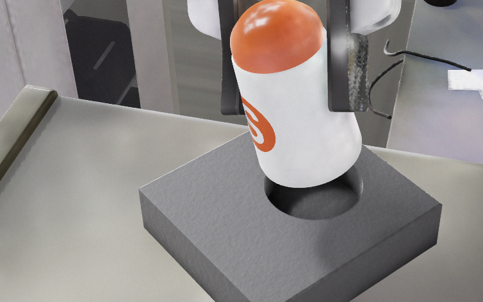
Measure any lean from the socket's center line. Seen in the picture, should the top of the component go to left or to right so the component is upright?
right
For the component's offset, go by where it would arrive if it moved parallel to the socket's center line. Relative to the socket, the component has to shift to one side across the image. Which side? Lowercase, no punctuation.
right
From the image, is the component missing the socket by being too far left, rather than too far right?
Yes
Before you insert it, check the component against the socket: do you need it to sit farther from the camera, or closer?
Farther
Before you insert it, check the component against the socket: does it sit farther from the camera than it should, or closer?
Closer
